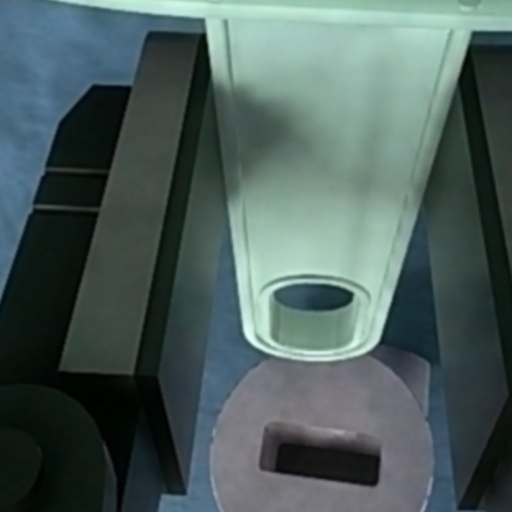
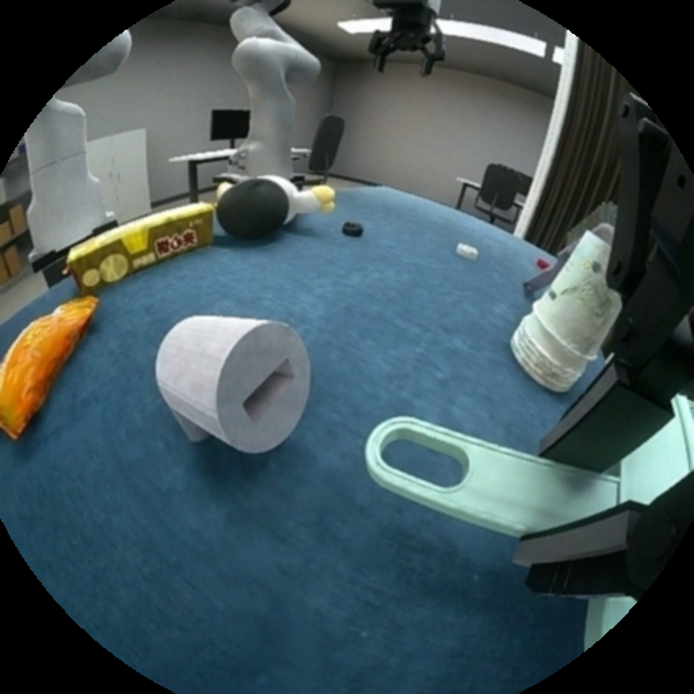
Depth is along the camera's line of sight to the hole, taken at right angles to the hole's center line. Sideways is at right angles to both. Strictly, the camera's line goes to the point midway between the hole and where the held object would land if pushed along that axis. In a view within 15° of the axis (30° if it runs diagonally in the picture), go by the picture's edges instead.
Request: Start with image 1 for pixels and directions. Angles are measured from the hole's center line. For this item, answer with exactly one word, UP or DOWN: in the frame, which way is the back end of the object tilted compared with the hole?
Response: UP
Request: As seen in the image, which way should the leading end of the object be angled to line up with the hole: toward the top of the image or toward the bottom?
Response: top
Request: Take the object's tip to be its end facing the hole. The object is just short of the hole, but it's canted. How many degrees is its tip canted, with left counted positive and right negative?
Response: +6°
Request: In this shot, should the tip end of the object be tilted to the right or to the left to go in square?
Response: It should be tilted to the right.
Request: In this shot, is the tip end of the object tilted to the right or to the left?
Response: It's tilted to the left.
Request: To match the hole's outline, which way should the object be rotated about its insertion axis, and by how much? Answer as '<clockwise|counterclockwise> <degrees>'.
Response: clockwise 6
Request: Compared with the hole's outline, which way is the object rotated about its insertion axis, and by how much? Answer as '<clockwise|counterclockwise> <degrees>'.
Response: counterclockwise 6
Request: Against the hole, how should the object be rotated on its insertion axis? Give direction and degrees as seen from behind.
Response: Clockwise 6°
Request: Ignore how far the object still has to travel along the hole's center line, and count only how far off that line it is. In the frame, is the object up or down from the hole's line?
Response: It's up from the line in the frame.
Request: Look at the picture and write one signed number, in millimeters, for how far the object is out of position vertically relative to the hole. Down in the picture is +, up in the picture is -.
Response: -12.6 mm
